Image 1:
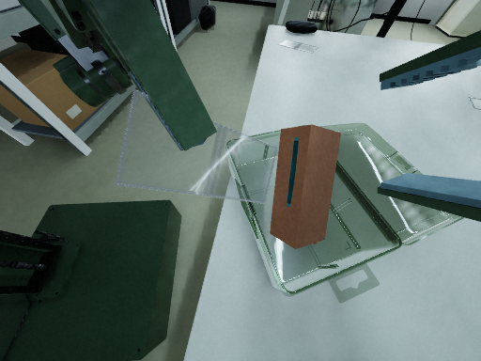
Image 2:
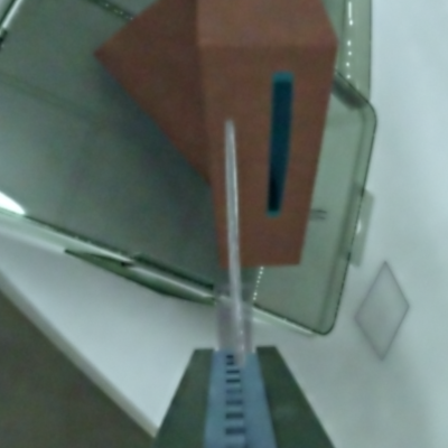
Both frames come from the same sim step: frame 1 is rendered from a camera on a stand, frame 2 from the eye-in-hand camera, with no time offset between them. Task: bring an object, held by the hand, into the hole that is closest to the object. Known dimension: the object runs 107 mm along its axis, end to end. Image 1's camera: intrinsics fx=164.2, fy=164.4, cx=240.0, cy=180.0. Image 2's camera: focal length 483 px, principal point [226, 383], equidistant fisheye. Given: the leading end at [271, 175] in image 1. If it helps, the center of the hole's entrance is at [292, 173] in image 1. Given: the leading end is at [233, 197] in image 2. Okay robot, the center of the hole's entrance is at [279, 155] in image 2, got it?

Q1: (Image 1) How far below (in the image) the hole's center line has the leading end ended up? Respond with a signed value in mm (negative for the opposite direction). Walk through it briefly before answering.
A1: Leading end at [271, 175], hole at [292, 173]
Gap along the axis ≈ 11.6 mm
Pushed straight in, it lands at [280, 175]
Its miss has a component of 3.1 px down in the image
Scale that way ≈ 1.14 px/mm
Offset = 3.1 / 1.14 = 2.7 mm
=> 2.7
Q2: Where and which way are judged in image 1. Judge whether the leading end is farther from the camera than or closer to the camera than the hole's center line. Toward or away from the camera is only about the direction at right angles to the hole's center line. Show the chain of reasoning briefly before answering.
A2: Image 1: leading end at [271, 175], hole at [292, 173]
Image 2: leading end at [233, 197], hole at [279, 155]
Let g be the gap along the axis, d the offset away from image 1's camera, and s the offset downward in image 1
s ≈ 2.7 mm
In image 1 it looks 18.1 mm out along the axis: 0.64 g + 0.77 d - 0.01 s = 18.1
In image 2 it looks -14.0 mm across the axis (right is positive): -1.0 d - 0.05 s = -14.0
Solving: g = 11.6 mm, d = 13.9 mm
=> Farther
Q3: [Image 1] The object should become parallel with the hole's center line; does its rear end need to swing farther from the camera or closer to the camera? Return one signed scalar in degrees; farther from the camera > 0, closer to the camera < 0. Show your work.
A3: If it were straight, the object would be seen about 47° from end-on
It's seen about 46° from end-on
Its rear end leans 47 - 46 = 1° closer to the camera, so its leading end points farther from the camera
=> 1
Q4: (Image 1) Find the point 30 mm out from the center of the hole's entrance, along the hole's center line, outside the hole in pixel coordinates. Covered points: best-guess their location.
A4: [265, 172]
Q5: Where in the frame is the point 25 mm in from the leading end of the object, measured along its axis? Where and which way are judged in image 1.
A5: [248, 169]
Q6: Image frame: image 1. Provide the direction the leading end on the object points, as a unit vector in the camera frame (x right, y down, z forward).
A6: [0.81, 0.17, 0.56]
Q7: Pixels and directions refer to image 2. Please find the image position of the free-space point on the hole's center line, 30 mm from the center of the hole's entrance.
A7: [291, 241]
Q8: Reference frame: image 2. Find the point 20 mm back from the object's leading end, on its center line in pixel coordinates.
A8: [237, 249]
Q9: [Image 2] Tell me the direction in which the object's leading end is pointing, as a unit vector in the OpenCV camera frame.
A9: [-0.04, -0.89, 0.46]
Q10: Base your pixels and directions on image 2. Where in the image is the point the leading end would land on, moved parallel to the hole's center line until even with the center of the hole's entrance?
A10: [231, 166]
